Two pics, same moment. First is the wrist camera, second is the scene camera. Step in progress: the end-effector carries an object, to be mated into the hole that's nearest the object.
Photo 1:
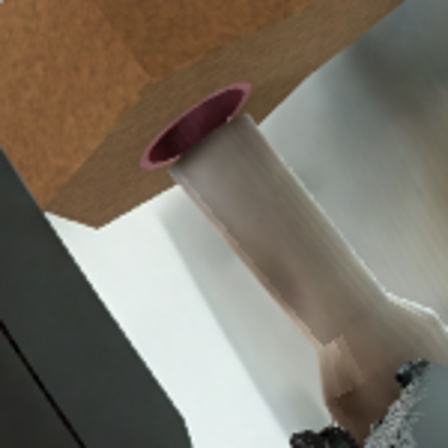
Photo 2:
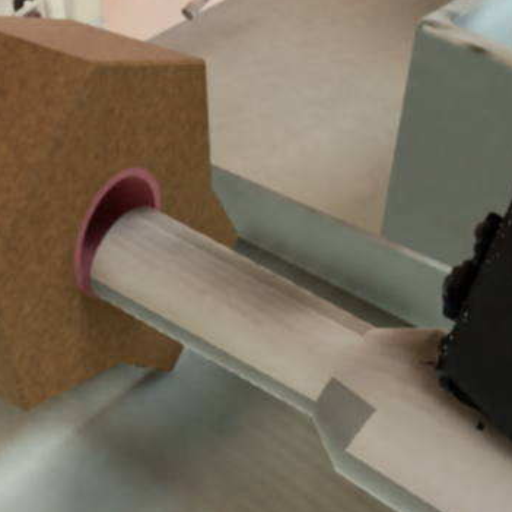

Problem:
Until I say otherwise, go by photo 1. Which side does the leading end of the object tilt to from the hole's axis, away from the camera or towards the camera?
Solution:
towards

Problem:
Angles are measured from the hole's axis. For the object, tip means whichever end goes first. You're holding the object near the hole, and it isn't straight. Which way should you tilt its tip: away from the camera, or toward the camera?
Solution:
away

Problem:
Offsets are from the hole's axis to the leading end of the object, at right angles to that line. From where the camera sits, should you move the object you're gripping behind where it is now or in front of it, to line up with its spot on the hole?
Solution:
In front

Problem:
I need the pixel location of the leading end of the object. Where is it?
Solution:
(206, 140)

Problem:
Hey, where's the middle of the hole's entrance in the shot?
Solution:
(196, 126)

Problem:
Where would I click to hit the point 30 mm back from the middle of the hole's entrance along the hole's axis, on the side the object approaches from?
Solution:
(301, 269)

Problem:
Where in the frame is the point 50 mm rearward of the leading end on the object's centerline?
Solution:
(382, 378)

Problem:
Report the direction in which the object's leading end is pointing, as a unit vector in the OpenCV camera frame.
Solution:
[-0.60, -0.80, 0.04]

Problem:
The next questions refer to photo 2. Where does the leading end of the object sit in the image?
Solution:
(125, 251)

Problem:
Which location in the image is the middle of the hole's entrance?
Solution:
(120, 232)

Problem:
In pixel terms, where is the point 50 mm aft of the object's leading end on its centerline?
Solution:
(417, 419)

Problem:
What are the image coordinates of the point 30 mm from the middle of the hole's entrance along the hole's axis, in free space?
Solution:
(289, 305)

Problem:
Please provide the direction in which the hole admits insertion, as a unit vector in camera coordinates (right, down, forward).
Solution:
[-0.82, -0.35, 0.45]

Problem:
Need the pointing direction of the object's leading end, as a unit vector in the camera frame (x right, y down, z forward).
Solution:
[-0.77, -0.43, 0.46]

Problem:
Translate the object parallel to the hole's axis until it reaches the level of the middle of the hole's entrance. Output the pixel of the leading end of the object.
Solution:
(112, 245)

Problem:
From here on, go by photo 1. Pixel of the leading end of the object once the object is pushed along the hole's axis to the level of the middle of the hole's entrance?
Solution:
(198, 129)

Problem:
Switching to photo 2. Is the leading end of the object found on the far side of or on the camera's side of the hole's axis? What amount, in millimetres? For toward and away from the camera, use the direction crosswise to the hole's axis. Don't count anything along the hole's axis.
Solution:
0 mm
